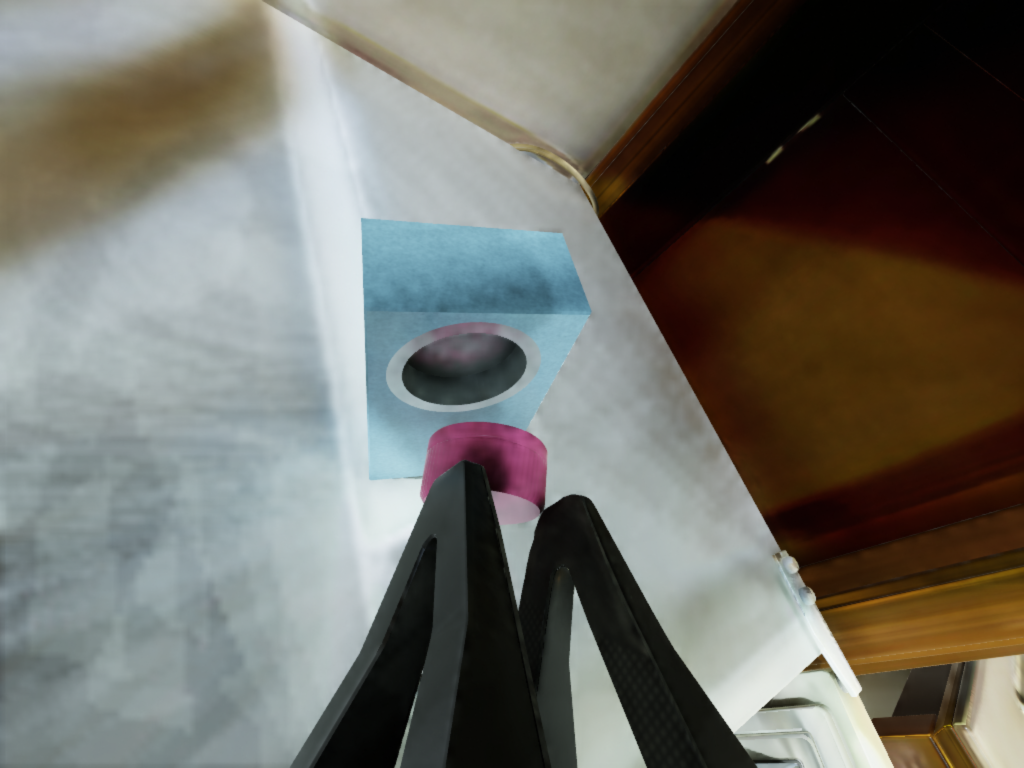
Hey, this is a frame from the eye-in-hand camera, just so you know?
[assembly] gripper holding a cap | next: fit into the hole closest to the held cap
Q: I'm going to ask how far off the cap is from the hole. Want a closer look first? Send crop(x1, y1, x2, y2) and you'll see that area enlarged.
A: crop(370, 250, 660, 540)
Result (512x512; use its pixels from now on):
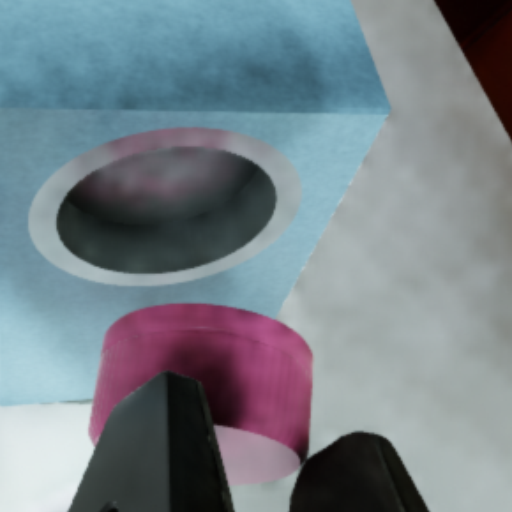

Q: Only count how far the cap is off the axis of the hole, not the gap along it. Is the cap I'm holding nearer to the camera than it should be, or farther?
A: It's farther than it should be.

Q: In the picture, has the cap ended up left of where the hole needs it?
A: No

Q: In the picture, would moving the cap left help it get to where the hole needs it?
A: Yes

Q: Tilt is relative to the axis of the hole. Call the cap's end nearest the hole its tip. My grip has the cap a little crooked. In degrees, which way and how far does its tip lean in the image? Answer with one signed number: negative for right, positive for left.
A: -15.3°

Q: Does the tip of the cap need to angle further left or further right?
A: Further left

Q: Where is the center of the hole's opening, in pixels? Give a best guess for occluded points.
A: [169, 217]

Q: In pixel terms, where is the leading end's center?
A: [208, 349]

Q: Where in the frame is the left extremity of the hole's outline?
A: [58, 236]

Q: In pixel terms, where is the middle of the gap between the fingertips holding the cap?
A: [257, 421]

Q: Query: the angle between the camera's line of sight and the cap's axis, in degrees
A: 66.5 degrees

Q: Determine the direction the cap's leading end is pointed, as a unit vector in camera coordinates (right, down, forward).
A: [0.07, -0.85, 0.53]

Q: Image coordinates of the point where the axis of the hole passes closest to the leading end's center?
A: [185, 311]
